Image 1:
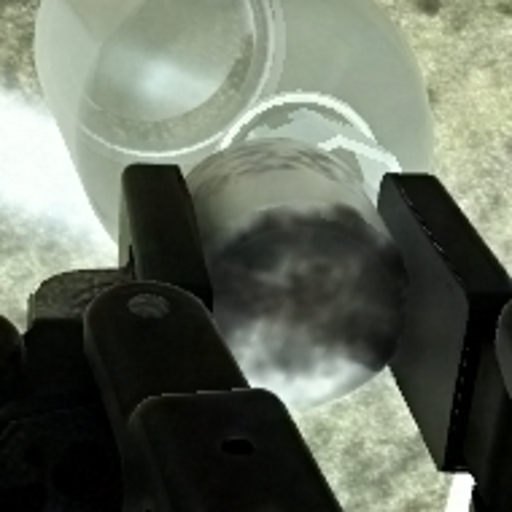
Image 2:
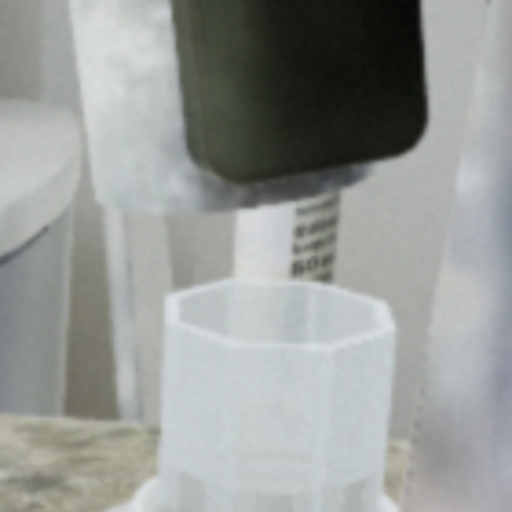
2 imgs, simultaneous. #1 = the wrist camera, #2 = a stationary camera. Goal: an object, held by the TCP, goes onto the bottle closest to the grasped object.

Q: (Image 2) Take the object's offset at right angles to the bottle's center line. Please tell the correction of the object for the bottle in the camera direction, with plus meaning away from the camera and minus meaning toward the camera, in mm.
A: -11.5 mm
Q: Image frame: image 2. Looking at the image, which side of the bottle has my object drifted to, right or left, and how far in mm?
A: Left, 4.9 mm
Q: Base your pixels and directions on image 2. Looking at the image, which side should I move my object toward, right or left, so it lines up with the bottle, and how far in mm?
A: Right, 4.9 mm
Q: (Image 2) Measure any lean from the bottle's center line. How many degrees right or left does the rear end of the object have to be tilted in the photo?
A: 9.3° right.
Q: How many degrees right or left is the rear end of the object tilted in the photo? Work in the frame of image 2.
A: 9.3° left.
